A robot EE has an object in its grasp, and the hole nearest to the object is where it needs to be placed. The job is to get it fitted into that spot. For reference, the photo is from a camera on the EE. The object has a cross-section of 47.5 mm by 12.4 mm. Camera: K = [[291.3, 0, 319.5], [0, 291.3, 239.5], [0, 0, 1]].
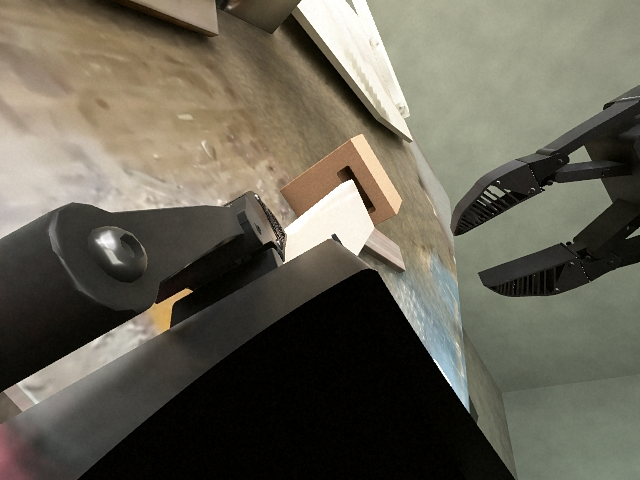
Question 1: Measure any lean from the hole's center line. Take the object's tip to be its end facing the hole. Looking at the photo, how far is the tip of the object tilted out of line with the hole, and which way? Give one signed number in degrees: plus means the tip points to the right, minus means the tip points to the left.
3°

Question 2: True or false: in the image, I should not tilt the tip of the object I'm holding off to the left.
False

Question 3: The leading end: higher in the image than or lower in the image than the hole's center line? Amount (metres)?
Lower, 0.006 m

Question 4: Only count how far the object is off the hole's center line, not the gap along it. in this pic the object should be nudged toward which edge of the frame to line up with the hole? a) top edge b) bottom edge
a

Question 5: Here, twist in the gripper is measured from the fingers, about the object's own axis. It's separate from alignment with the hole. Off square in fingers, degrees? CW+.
+2°

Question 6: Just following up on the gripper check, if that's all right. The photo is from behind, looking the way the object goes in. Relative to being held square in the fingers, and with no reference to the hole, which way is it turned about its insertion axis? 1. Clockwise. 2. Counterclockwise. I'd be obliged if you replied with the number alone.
1

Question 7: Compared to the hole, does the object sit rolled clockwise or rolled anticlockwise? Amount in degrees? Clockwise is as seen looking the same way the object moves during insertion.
Clockwise, 8°

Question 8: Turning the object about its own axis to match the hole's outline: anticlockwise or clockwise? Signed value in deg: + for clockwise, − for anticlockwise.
-8

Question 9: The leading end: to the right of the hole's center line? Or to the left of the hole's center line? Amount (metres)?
Right, 0.008 m

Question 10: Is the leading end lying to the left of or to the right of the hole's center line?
Right
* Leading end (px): (357, 206)
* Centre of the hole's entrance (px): (356, 191)
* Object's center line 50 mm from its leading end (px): (337, 229)
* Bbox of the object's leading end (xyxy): [340, 178, 375, 232]
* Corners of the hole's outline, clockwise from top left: (335, 173), (348, 164), (376, 210), (363, 217)
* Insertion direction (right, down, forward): [0.35, -0.41, 0.85]

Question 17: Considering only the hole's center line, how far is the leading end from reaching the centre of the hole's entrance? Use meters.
Hard to tell at this size: probably 0.011 to 0.040 m. A closer look would help.
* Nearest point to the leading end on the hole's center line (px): (349, 199)
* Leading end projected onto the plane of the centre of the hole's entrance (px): (364, 198)
